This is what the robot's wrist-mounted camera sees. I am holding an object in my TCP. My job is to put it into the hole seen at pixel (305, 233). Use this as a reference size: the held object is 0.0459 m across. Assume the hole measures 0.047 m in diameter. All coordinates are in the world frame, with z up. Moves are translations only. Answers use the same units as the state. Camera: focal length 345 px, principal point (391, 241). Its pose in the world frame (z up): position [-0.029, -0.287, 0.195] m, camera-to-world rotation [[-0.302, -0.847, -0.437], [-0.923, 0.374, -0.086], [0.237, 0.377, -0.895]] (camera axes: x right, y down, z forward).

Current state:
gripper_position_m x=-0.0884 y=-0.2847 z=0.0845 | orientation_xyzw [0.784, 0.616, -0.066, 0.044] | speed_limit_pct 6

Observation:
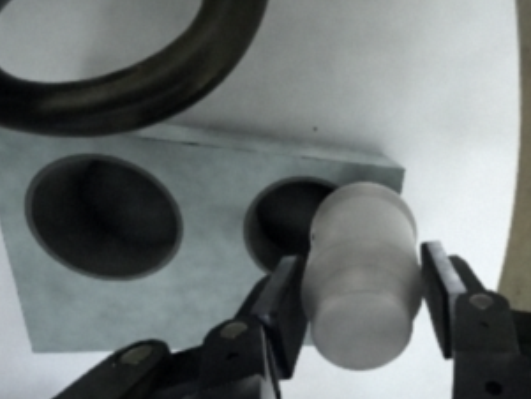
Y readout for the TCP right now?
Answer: -0.2847 m

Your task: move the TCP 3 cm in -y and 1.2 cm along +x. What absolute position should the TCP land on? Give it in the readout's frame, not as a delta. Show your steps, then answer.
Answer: Now at x=-0.0884 y=-0.2847 z=0.0845
Move by x=0.0120 y=-0.0300 z=0.0000
x: -0.0884 + 0.0120 = -0.0764
y: -0.2847 - 0.0300 = -0.3147
z: 0.0845 + 0.0000 = 0.0845
So: x=-0.0764 y=-0.3147 z=0.0845
